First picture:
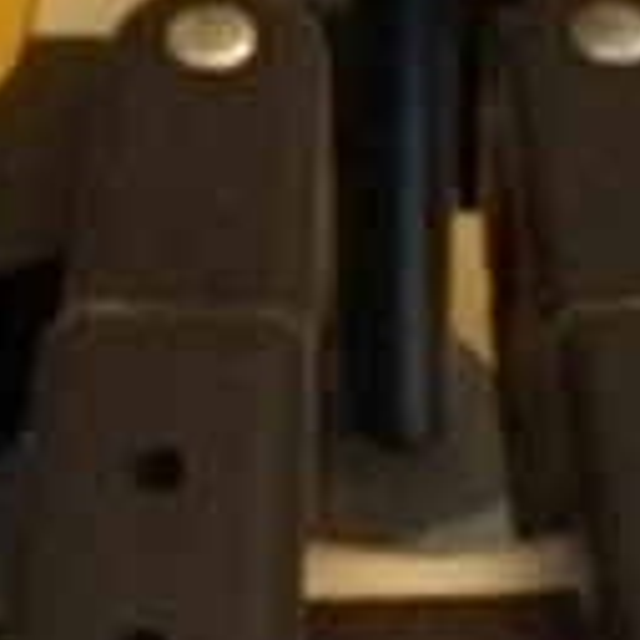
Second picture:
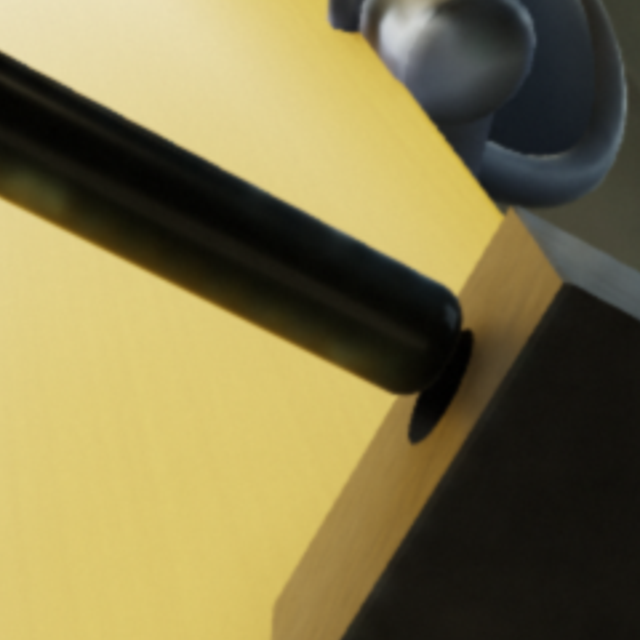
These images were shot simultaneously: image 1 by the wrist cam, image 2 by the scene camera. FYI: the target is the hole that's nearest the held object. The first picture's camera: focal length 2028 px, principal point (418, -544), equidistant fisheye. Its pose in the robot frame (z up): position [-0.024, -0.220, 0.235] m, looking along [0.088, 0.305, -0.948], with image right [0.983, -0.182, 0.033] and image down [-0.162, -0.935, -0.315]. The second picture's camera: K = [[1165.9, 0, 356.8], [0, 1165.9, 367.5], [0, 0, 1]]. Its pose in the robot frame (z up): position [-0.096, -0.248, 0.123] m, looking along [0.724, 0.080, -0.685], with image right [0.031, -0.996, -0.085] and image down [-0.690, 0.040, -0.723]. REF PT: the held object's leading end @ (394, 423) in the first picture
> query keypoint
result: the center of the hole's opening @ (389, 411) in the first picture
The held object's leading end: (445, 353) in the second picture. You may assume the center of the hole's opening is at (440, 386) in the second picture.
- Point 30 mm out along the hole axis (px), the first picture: (387, 126)
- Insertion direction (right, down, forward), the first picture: [0.00, 0.97, 0.23]
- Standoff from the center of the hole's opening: 1.4 mm
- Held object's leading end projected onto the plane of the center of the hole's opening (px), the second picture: (459, 361)
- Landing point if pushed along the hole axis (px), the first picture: (394, 435)

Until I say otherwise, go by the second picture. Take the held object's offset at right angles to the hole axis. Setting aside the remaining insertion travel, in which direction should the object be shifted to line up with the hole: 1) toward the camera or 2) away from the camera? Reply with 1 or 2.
2

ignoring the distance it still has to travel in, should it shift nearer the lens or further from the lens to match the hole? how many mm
further from the lens, 2.0 mm

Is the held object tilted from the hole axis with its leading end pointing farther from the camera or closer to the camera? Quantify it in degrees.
0 deg

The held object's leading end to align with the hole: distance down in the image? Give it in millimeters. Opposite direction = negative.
2.6

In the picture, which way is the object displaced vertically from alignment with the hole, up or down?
Up

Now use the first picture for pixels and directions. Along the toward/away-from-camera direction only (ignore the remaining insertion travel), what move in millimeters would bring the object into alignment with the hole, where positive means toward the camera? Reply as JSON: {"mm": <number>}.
{"mm": -3.2}
